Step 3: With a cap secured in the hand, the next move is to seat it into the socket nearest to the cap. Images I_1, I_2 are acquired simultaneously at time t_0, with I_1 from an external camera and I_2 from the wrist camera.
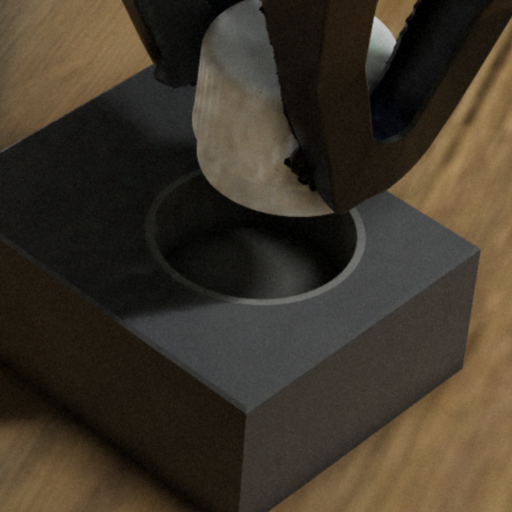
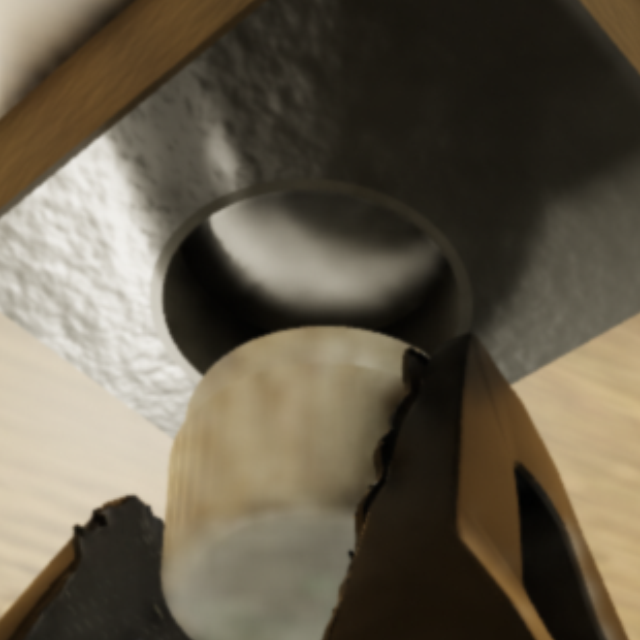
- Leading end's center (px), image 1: (291, 157)
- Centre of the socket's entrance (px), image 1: (255, 230)
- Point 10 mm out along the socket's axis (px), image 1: (259, 180)
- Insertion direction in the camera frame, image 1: [-0.03, 0.76, 0.65]
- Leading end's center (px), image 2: (328, 429)
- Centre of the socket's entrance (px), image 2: (310, 310)
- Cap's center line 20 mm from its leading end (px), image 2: (322, 590)
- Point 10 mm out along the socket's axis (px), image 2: (306, 376)
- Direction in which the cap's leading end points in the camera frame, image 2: [0.03, -0.68, 0.73]
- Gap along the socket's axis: 12.5 mm
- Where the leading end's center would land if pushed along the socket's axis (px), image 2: (332, 346)
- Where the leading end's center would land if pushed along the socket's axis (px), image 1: (286, 220)
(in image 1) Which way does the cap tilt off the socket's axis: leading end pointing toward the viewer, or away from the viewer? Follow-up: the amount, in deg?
Toward, 0.6°
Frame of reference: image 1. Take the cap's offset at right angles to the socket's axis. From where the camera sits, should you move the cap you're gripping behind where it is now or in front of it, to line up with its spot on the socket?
In front
